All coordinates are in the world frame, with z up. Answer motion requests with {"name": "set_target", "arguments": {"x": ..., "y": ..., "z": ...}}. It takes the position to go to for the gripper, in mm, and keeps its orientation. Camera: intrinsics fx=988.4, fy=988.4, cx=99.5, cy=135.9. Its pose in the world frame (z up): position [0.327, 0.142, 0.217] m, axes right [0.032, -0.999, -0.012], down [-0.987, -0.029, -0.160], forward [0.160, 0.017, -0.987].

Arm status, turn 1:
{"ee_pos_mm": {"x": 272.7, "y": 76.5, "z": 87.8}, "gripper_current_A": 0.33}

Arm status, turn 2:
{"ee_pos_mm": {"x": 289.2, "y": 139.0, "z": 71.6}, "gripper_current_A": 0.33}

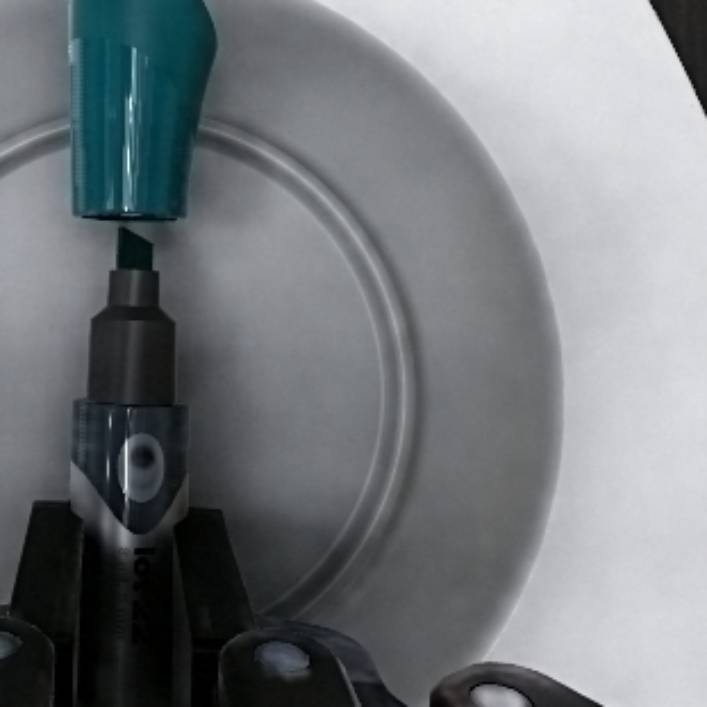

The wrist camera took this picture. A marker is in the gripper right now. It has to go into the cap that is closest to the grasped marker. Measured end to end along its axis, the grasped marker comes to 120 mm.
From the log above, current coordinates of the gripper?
{"x": 289.2, "y": 139.0, "z": 71.6}
